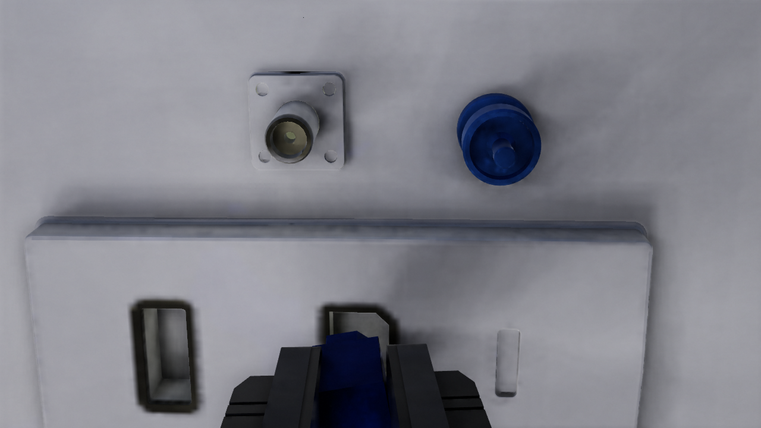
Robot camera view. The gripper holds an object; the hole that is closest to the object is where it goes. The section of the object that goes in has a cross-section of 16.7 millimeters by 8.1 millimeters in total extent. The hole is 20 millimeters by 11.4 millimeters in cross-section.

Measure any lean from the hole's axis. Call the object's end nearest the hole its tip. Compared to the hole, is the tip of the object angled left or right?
Left.
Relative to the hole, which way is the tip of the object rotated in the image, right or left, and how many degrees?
Left, 4 degrees
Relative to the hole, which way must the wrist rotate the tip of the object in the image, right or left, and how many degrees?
Right, 4 degrees
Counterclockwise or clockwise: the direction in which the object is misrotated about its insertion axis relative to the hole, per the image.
counterclockwise
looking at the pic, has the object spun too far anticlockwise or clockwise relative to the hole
anticlockwise
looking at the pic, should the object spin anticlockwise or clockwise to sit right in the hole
clockwise
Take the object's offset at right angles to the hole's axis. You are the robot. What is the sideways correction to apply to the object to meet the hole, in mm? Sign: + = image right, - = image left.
+0.7 mm
